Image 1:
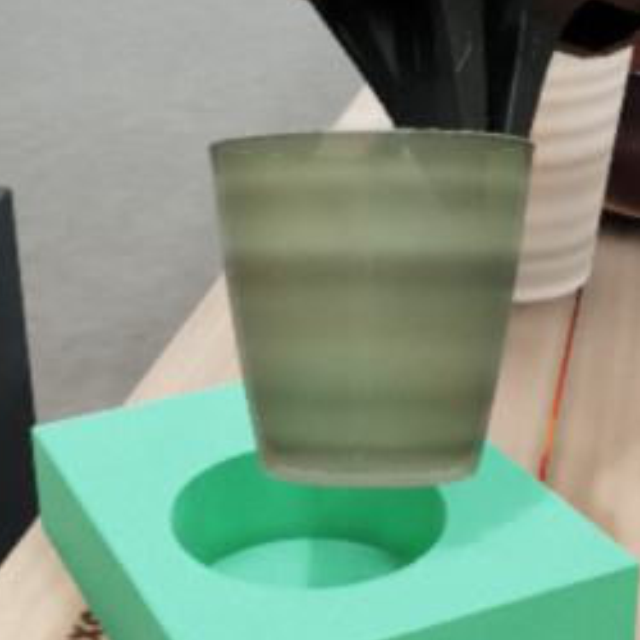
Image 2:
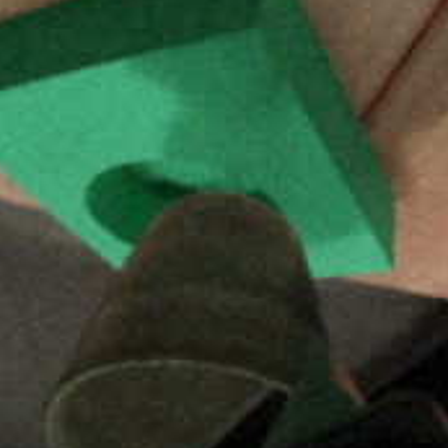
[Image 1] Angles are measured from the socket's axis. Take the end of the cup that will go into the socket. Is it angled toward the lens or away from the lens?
Toward the lens

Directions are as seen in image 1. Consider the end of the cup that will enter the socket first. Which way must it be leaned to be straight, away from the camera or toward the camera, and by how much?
Away from the camera, 23°

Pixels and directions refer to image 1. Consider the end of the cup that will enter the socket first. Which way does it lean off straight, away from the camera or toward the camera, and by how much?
Toward the camera, 23°

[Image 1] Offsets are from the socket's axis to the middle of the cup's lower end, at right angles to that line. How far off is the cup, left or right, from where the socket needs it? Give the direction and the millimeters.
15.4 mm right

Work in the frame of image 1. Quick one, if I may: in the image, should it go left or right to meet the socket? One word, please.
left

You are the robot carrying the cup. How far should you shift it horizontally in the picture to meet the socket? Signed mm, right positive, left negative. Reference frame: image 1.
-15.4 mm
